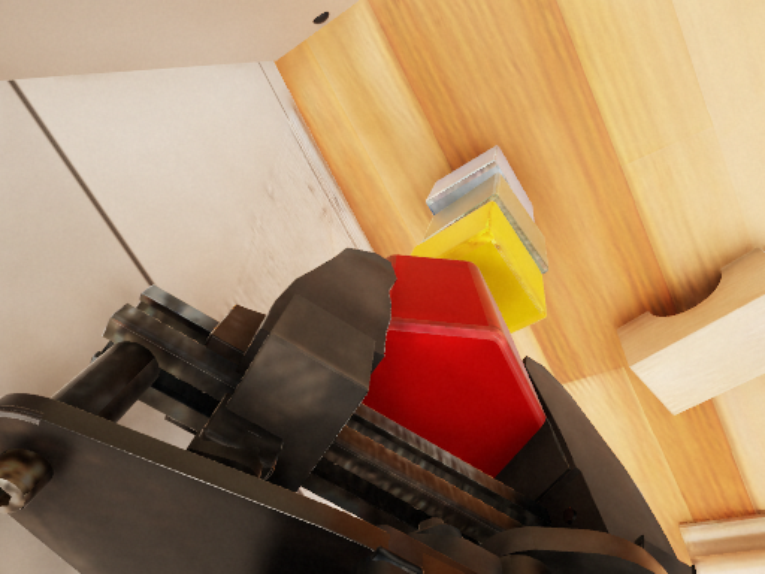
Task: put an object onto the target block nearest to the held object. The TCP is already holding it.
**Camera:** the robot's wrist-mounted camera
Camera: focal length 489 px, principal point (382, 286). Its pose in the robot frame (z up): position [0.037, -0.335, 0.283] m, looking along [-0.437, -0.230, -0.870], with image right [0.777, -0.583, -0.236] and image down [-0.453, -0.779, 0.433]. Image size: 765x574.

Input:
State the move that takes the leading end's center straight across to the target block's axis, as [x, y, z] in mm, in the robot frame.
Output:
[11.0, -3.1, 0.0]
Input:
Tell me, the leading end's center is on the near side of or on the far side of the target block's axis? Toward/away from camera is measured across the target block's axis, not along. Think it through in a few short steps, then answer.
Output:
Leading end at (424, 326), target block at (469, 301)
Gap along the axis ≈ 8.5 mm
Pushed straight on, it lands at (429, 310)
Its miss has a component of 18.5 px to the far side
Scale that way ≈ 3.24 px/mm
Offset = 18.5 / 3.24 = 5.7 mm
Answer: far side
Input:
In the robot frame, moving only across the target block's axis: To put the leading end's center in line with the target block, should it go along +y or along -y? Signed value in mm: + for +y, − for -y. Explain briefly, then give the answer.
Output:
Move right ≈ 9.9 mm, along [0.70, -0.72, 0.00]
Move to the far side ≈ -5.7 mm, along [-0.72, -0.70, 0.00]
y: 9.9 × -0.72 + -5.7 × -0.7 = -3.1 mm
Answer: -3.1
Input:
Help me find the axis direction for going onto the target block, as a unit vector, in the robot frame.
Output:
[0.00, 0.00, -1.00]
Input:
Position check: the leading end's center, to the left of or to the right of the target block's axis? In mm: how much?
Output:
left, 9.9 mm
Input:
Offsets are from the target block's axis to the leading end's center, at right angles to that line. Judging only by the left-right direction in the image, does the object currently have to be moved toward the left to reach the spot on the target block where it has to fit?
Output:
No
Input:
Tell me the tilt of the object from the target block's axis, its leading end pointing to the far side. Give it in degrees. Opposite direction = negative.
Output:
8
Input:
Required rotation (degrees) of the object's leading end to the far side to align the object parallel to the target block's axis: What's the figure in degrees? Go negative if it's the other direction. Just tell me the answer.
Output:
-8
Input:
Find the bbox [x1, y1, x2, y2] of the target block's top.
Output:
[394, 230, 548, 363]
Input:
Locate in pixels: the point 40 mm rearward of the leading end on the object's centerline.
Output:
(428, 417)
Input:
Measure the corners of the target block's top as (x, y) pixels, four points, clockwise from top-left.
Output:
(394, 285), (490, 230), (548, 318), (452, 363)
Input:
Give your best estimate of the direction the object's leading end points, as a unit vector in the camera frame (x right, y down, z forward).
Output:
[0.06, -0.34, 0.94]
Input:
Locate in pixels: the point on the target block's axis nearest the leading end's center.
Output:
(466, 317)
